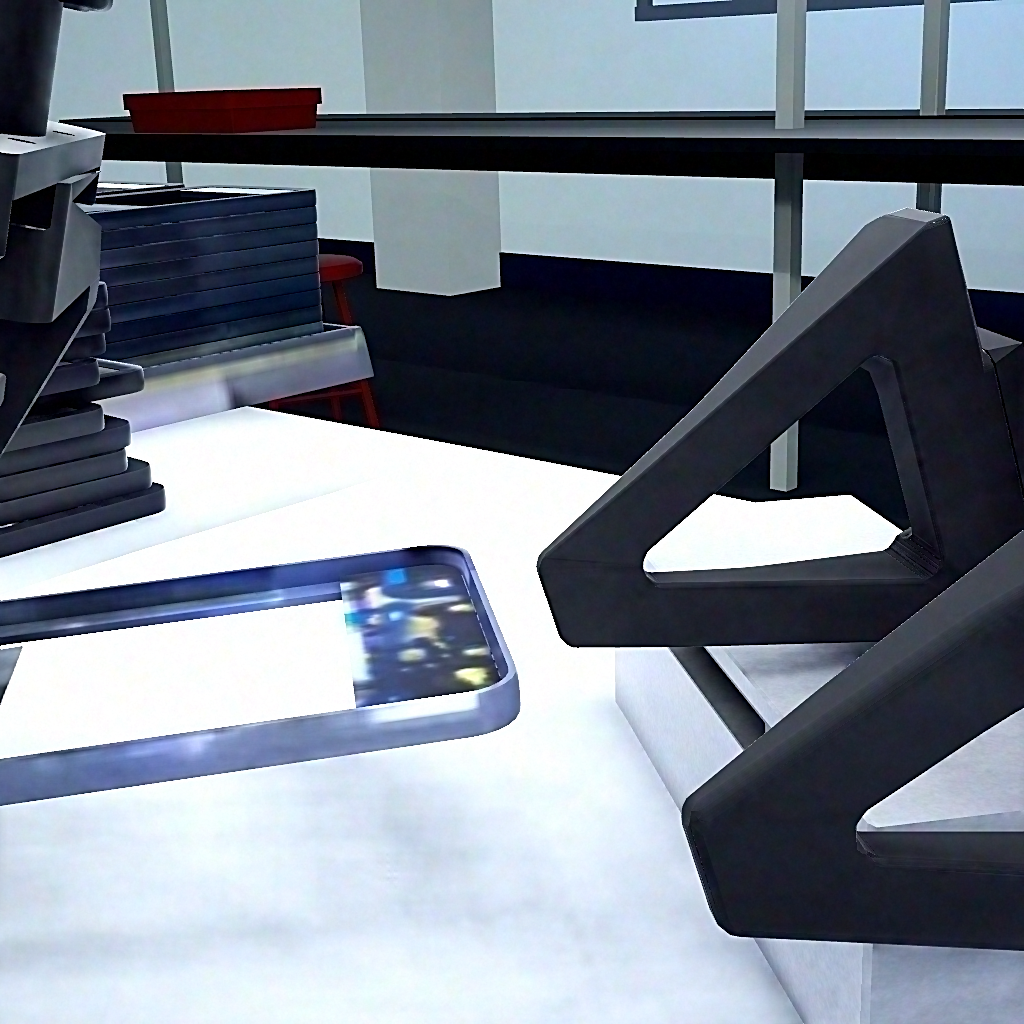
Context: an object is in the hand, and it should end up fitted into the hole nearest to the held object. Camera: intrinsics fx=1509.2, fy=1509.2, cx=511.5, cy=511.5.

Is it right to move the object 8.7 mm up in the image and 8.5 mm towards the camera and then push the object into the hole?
Not yet. That move goes the wrong way. Swing the object's rear end 3° up in the image and 2° towards the camera, pivoting on its leading end. Move the object 8.7 mm down in the image and 8.5 mm towards the camera. Then push it straight in.
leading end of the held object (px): [493, 621]
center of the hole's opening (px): [690, 653]
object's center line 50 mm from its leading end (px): [205, 662]
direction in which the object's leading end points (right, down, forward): [0.98, -0.13, 0.12]
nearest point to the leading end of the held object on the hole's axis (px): [505, 671]
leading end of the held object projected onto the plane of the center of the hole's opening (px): [672, 605]
